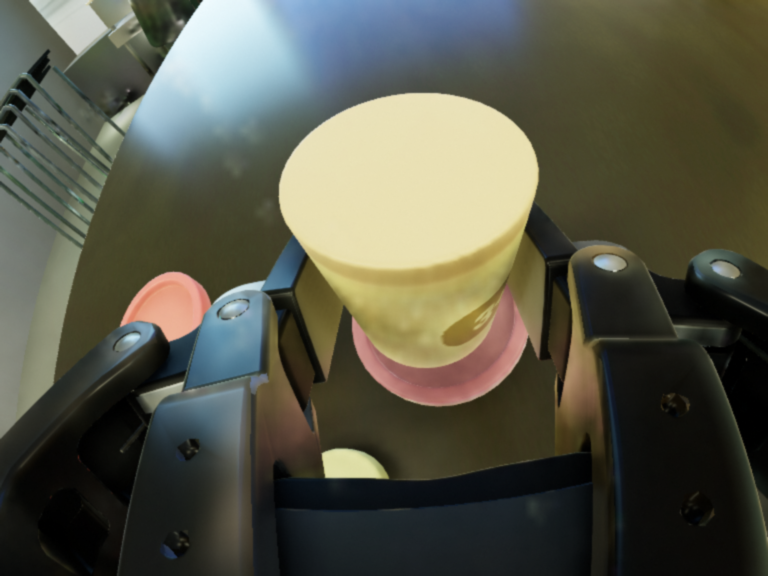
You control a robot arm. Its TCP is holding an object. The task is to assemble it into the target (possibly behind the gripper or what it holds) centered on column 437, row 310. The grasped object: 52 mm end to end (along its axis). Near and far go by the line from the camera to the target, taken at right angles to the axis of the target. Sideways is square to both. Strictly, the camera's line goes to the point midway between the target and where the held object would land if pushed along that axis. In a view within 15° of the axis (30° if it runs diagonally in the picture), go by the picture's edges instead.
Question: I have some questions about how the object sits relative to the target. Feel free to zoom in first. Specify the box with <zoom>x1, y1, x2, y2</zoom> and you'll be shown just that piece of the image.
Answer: <zoom>230, 110, 630, 510</zoom>
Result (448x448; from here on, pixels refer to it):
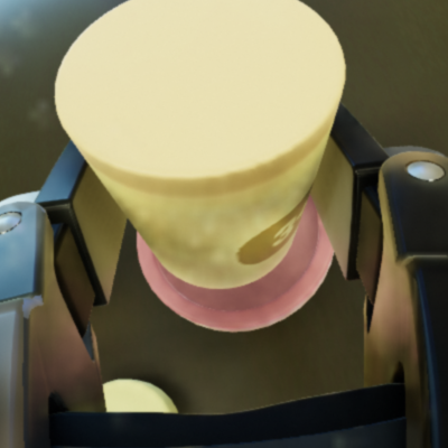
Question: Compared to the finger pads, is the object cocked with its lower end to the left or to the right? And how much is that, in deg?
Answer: 0 degrees
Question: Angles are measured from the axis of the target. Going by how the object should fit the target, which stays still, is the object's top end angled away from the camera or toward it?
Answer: The top end is angled 3 degrees away from the camera.
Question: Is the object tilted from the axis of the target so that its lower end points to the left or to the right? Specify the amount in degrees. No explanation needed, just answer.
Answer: left, 9 degrees
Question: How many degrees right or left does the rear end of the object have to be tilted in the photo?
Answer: 9° left.
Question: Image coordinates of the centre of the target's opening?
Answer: (232, 224)
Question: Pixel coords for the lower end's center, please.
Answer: (221, 218)
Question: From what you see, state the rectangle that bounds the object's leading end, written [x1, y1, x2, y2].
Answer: [147, 158, 296, 290]
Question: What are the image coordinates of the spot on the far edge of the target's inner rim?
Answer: (199, 158)
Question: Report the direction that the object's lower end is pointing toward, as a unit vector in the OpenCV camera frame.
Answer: [0.17, 0.52, 0.84]
